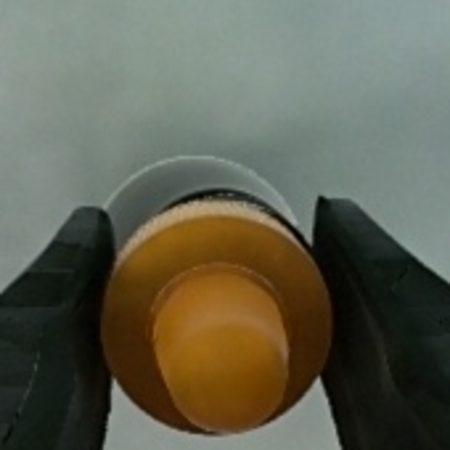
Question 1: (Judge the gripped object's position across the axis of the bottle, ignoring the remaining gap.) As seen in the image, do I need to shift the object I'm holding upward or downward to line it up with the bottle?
upward

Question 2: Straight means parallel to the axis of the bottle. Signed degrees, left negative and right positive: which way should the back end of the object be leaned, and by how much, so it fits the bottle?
+5°

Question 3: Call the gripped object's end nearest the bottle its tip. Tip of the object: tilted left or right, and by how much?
Right by 5°

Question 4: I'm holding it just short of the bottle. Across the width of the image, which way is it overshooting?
To the left.

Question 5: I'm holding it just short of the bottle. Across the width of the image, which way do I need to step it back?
To the right.

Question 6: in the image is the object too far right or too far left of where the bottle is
too far left

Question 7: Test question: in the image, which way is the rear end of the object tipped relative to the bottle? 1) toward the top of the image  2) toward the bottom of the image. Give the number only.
2

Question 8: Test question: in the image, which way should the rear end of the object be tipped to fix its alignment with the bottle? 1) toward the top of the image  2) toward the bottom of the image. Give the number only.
1
